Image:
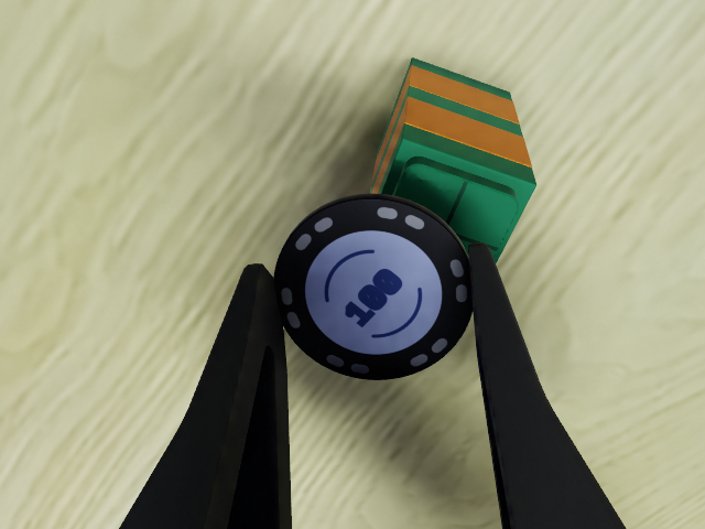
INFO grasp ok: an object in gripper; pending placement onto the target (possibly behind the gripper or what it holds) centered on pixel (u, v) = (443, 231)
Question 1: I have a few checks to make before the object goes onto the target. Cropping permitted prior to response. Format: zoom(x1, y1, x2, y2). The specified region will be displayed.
zoom(100, 89, 540, 529)
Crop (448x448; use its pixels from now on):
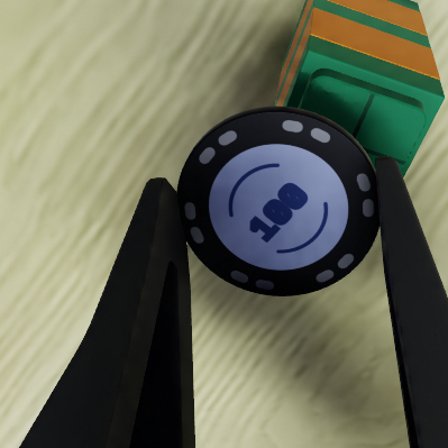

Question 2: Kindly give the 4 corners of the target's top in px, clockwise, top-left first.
[314, 72], [432, 113], [382, 210], [273, 174]

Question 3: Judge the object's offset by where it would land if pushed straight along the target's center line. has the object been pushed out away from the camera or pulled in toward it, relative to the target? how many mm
pushed out away from the camera, 2.2 mm

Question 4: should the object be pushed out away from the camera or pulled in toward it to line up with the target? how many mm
pulled in toward the camera, 2.2 mm

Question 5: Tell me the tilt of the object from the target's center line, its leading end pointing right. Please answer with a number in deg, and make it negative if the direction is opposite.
0

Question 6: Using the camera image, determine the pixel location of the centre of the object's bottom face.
[278, 202]

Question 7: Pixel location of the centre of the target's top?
[350, 144]

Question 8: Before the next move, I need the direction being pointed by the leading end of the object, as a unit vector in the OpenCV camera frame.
[0.09, -0.40, 0.91]

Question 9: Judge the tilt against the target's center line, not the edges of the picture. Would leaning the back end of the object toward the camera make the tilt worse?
Yes

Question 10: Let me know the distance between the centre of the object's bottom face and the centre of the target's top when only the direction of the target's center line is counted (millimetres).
21.7

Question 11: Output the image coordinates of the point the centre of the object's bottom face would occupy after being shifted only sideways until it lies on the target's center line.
[350, 197]

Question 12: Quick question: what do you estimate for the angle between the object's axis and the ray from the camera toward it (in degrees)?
26

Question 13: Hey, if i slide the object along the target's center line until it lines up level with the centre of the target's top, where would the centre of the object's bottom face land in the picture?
[286, 149]

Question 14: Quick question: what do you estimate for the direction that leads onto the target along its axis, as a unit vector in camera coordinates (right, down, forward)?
[0.10, -0.51, 0.85]
